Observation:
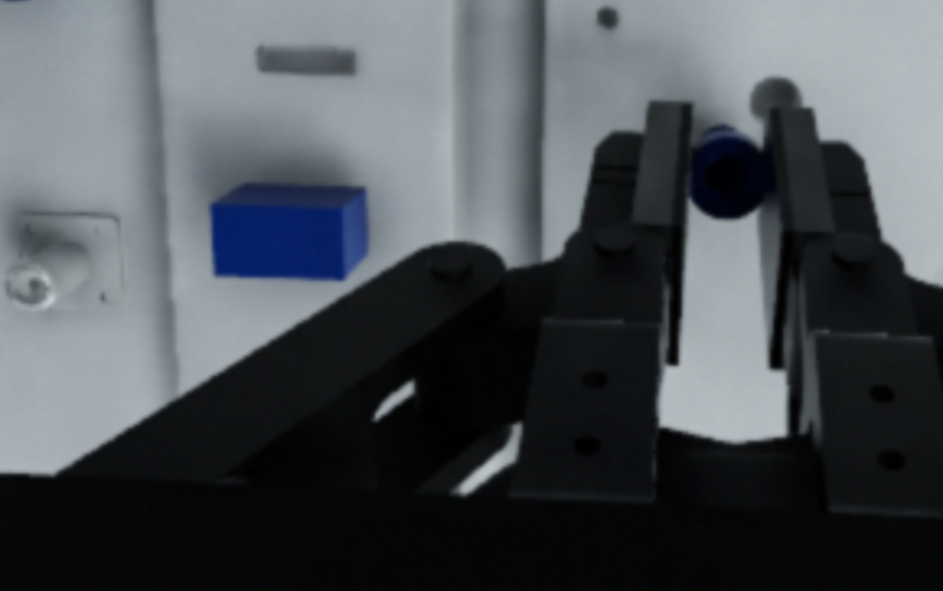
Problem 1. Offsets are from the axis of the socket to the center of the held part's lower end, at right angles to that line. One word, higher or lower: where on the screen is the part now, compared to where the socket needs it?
lower
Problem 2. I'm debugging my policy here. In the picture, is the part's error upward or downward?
Downward
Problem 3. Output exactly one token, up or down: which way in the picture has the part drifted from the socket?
down
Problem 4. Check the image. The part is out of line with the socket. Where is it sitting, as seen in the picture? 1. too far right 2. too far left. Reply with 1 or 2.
2
